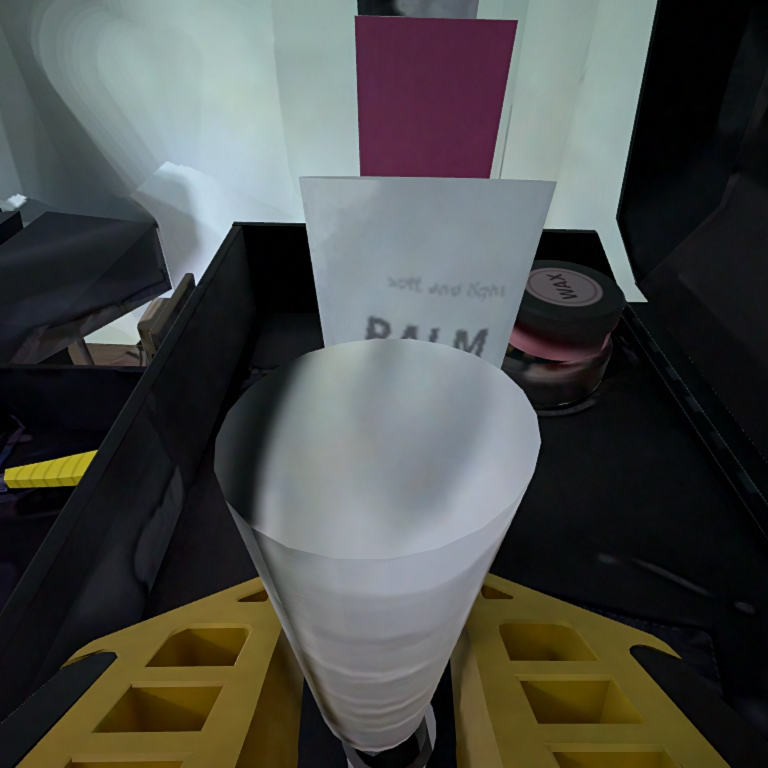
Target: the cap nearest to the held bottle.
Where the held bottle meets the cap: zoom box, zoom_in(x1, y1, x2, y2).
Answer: zoom_in(280, 518, 530, 768)
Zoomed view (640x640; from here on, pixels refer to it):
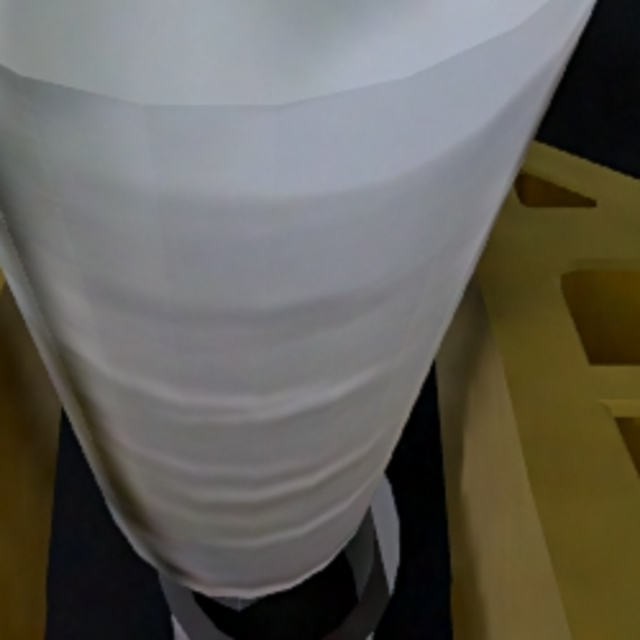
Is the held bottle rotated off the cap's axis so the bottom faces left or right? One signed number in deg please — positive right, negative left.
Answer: 0
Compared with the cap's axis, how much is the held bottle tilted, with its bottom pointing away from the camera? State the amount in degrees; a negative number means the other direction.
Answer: +4
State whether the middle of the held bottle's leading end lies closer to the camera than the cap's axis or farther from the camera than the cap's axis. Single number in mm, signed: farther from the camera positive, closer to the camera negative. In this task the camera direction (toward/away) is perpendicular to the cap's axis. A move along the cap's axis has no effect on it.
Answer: +1.6
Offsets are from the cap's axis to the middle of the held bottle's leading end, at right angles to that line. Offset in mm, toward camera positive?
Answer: -1.6 mm
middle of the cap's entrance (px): (276,532)
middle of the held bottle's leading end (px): (236,499)
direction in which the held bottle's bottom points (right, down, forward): [-0.02, 0.72, 0.69]
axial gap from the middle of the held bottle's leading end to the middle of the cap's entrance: 3.0 mm
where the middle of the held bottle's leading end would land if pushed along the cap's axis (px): (236,510)
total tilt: 4°
